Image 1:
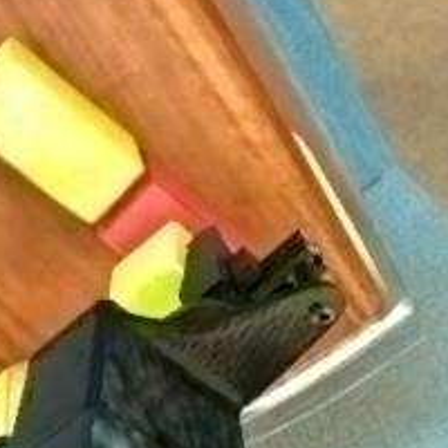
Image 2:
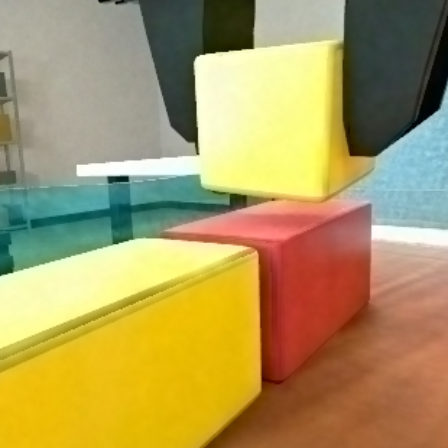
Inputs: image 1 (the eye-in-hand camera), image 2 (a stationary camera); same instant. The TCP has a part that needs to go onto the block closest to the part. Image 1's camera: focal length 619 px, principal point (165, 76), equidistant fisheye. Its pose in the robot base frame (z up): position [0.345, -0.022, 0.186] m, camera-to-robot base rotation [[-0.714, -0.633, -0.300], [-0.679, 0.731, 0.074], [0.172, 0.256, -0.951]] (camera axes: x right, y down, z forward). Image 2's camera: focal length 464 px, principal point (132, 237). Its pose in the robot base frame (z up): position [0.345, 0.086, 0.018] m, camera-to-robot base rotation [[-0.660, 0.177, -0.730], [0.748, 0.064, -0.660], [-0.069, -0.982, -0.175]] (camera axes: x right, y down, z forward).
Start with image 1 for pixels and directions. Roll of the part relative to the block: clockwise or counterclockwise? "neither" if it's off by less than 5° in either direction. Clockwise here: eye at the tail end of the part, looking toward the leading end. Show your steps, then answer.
Across its leading end, its midline runs from (140, 295) to (203, 244)
Matched to the block, that would run from (142, 296) to (201, 243)
So it's rolled about 3° clockwise
Final answer: neither
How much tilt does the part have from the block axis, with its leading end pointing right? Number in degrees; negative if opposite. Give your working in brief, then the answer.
Leading end at (171, 270)
20 mm back along its center line: (171, 302)
If it were straight, that would be at (182, 303)
The difference has a component of 10.0 px left
At about 3.17 px/mm, that's 10.0 / 3.17 = 3.2 mm
Its tail end leans asin(3.2 / 20) = 9° that way, so its leading end points right
Final answer: 9
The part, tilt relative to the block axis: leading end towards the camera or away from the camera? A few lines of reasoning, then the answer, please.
If it were straight, the part would be seen about 35° from end-on
It's seen about 31° from end-on
Its tail end leans 35 - 31 = 4° towards the camera, so its leading end points away from the camera
Final answer: away
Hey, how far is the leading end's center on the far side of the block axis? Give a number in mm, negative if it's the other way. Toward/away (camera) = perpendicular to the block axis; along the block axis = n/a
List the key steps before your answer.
Image 1: leading end at (171, 270), block at (188, 255)
Image 2: leading end at (287, 181), block at (276, 214)
Let g be the gap along the axis, d the offset away from image 1's camera, and s the offset to the right in image 1
s ≈ -7.2 mm
In image 1 it looks 2.7 mm out along the axis: 0.56 g + 0.83 d + 0.02 s = 2.7
In image 2 it looks 7.4 mm out along the axis: 0.99 g + 0.08 d + 0.11 s = 7.4
Solving: g = 8.5 mm, d = -2.3 mm
Final answer: -2.3
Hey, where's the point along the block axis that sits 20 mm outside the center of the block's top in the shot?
(200, 286)
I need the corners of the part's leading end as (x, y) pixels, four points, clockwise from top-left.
(110, 269), (173, 216), (232, 270), (169, 319)
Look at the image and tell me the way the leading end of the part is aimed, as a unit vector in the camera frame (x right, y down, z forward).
[0.01, -0.22, 0.97]
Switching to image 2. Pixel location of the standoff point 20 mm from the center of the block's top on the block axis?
(275, 132)
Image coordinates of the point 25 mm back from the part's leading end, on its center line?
(289, 67)
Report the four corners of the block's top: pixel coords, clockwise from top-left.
(154, 231), (274, 199), (374, 200), (279, 240)
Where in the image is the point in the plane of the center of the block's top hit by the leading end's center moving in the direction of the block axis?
(287, 218)
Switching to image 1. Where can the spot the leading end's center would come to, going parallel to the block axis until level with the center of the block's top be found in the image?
(167, 257)
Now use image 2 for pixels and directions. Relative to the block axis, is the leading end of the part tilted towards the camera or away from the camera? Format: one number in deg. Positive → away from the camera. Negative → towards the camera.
10
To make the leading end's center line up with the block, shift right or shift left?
left
